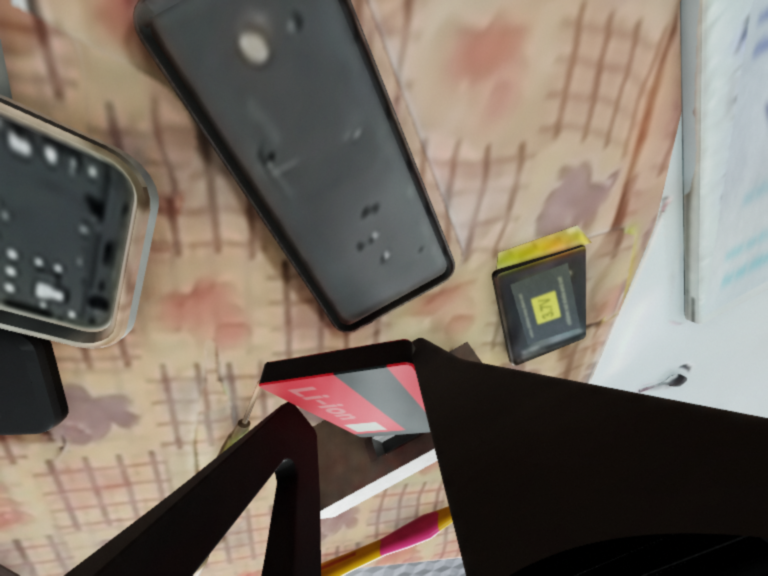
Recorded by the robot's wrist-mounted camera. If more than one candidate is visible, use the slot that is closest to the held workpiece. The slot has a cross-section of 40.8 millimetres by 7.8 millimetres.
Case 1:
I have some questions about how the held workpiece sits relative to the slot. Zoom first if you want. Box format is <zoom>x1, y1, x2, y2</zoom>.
<zoom>250, 300, 490, 540</zoom>
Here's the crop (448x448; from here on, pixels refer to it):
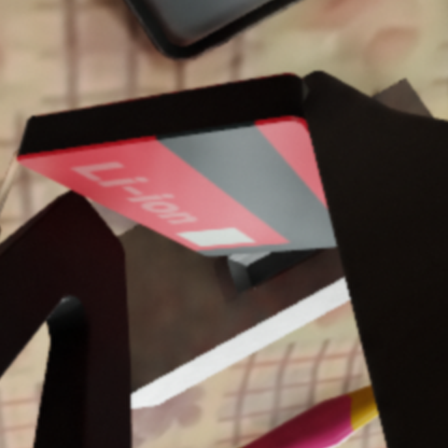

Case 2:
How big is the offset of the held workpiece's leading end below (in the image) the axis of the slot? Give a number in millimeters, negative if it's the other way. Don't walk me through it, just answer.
+1.7

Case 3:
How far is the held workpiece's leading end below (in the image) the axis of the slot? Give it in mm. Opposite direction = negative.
+1.7

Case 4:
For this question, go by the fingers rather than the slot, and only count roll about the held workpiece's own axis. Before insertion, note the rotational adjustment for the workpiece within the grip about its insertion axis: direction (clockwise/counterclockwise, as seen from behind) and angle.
Counterclockwise, 17°

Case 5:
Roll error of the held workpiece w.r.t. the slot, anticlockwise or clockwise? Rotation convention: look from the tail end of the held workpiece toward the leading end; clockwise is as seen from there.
Clockwise

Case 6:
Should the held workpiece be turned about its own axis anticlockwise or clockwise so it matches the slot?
Anticlockwise

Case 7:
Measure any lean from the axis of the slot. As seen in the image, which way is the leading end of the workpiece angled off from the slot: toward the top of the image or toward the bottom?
bottom

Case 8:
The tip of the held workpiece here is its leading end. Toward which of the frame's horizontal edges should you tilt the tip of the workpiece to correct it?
Toward the top edge
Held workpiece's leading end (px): [291, 235]
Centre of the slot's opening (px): [311, 232]
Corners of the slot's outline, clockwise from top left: [226, 258], [382, 173], [400, 205], [238, 294]
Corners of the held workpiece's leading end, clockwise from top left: [208, 227], [381, 211], [386, 243], [206, 257]
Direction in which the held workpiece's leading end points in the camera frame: [0.34, 0.59, 0.74]
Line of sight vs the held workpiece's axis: 20°
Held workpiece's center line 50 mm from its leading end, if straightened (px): [199, 167]
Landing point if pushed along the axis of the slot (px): [300, 241]
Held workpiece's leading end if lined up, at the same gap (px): [303, 225]
